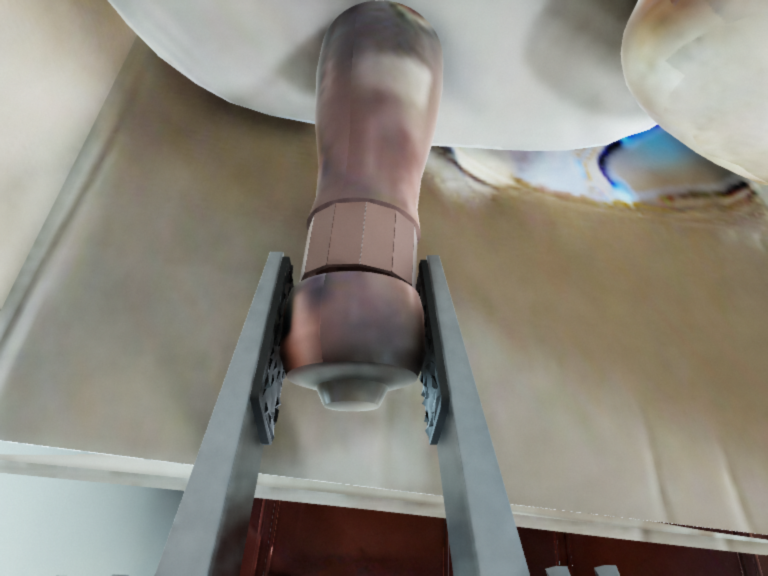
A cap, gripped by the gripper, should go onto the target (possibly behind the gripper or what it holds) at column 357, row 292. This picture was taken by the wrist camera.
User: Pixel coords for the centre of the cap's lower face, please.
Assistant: [355, 301]
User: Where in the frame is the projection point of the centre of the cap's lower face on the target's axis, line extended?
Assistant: [356, 301]
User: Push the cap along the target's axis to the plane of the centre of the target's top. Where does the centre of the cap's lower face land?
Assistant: [355, 292]
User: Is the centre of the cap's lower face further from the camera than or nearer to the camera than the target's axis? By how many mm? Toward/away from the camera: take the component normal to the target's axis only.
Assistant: 0 mm
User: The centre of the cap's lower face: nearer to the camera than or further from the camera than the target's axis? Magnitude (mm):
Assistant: 0 mm
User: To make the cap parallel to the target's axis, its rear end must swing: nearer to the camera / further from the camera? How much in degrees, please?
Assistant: 0°
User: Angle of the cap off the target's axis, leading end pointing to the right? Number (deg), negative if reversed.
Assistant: -4
